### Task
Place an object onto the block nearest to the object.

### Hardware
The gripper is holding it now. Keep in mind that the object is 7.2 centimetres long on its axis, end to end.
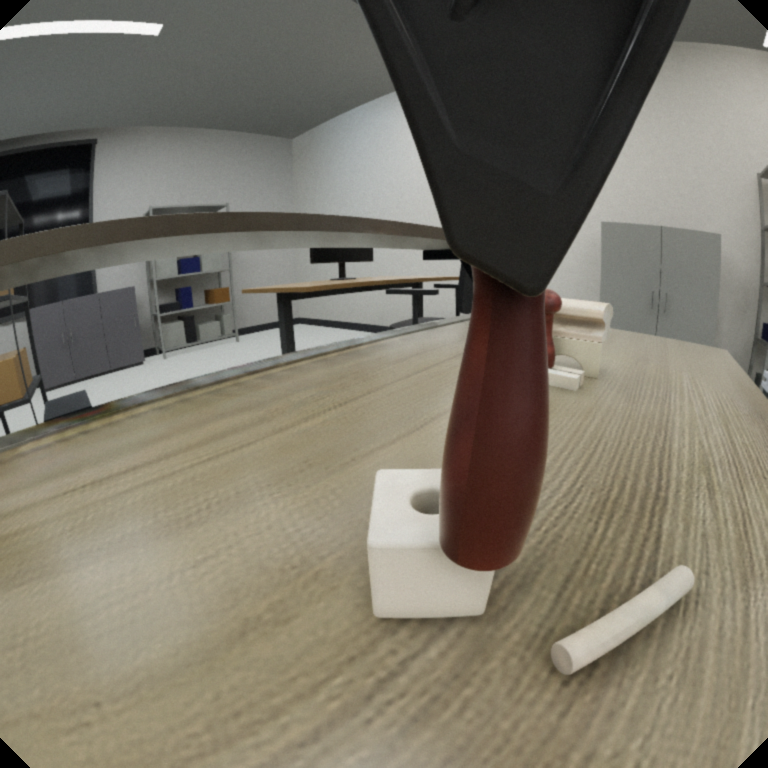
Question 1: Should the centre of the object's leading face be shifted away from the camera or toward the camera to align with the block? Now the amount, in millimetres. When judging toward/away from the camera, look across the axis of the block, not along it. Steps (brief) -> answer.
Leading end at (480, 542), block at (432, 499)
Gap along the axis ≈ 0.3 mm
Pushed straight on, it lands at (480, 543)
Its miss has a component of 40.2 px toward the camera
Scale that way ≈ 2.86 px/mm
Offset = 40.2 / 2.86 = 14.1 mm
Final answer: away, 14.1 mm
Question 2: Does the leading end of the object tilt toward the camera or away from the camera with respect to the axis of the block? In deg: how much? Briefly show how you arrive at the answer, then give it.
If it were straight, the object would be seen about 47° from end-on
It's seen about 47° from end-on
Its rear end leans 47 - 47 = 0°
Final answer: 0°
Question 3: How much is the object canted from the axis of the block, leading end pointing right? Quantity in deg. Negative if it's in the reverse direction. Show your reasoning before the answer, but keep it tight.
Leading end at (480, 542)
30 mm back along its center line: (501, 406)
If it were straight, that would be at (498, 406)
The difference has a component of 3.5 px right
At about 5.97 px/mm, that's 3.5 / 5.97 = 0.6 mm
Its rear end leans asin(0.6 / 30) = 1° that way, so its leading end points left
Final answer: -1
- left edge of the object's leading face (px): (438, 539)
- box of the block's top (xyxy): [365, 465, 505, 542]
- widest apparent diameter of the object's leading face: 84 px
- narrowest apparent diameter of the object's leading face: 57 px
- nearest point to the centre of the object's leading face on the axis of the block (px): (432, 498)
